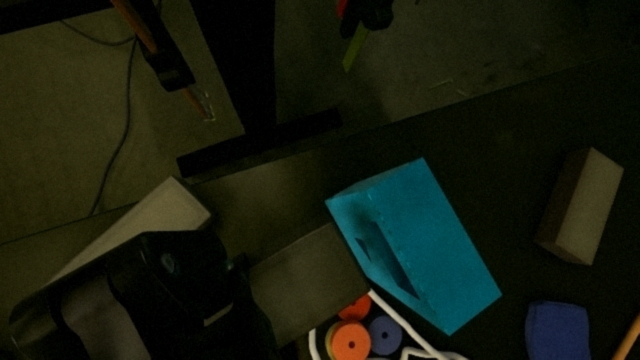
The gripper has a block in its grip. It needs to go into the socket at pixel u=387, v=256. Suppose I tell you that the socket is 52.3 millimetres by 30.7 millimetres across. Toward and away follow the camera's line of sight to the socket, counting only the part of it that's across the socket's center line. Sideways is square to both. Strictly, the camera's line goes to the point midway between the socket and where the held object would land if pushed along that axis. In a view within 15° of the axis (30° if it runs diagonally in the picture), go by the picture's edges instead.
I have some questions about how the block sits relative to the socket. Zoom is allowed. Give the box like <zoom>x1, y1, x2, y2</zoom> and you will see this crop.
<zoom>200, 90, 470, 360</zoom>
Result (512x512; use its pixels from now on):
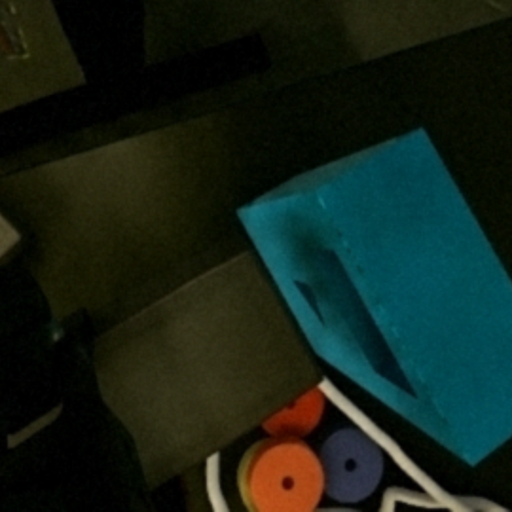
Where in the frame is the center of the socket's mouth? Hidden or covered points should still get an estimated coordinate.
(356, 316)
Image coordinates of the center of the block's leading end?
(279, 299)
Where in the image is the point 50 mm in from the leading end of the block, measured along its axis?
(146, 379)
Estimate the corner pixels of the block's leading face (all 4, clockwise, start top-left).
(235, 227), (254, 244), (328, 380), (299, 343)
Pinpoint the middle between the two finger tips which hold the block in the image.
(103, 399)
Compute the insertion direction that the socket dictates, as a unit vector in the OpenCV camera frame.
[0.86, -0.48, 0.19]
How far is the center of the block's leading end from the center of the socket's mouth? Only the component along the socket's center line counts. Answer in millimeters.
19.7 mm
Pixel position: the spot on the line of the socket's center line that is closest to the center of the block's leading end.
(307, 348)
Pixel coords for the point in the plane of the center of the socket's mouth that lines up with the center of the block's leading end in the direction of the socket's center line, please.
(327, 268)
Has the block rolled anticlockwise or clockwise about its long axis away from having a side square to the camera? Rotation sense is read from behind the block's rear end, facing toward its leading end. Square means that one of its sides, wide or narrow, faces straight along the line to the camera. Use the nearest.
Clockwise
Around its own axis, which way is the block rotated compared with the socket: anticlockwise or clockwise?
Clockwise
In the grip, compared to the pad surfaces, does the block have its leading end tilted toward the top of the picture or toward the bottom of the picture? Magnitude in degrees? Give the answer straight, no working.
Down, 1°
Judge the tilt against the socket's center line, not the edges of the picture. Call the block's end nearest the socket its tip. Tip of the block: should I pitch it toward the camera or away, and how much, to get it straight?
Away, 4°
